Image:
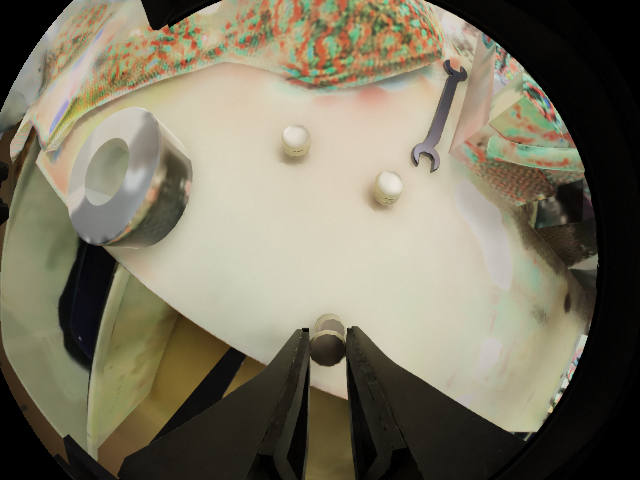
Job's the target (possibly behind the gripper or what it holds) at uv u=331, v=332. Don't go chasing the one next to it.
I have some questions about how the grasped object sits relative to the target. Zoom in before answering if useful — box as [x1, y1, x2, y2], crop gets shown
[280, 290, 380, 390]
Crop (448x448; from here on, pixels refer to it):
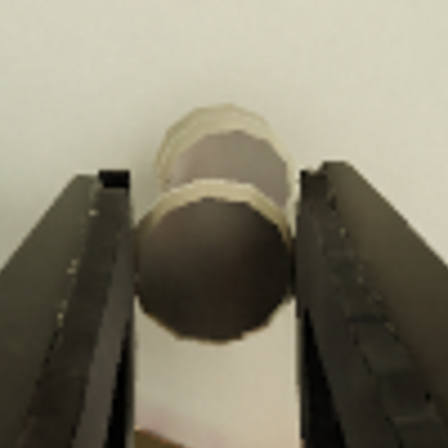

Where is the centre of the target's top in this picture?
(229, 188)

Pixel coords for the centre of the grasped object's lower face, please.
(213, 257)

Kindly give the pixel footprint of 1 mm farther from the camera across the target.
8.0

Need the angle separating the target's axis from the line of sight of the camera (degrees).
19.0

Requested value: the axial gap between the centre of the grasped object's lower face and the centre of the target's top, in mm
21.4

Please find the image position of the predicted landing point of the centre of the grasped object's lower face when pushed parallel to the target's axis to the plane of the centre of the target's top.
(195, 191)

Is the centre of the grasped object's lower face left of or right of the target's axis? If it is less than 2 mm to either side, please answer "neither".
Left

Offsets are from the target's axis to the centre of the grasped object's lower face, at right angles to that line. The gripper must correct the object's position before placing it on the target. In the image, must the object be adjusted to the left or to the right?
To the right

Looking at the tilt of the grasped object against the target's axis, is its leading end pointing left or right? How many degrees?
2.5° right
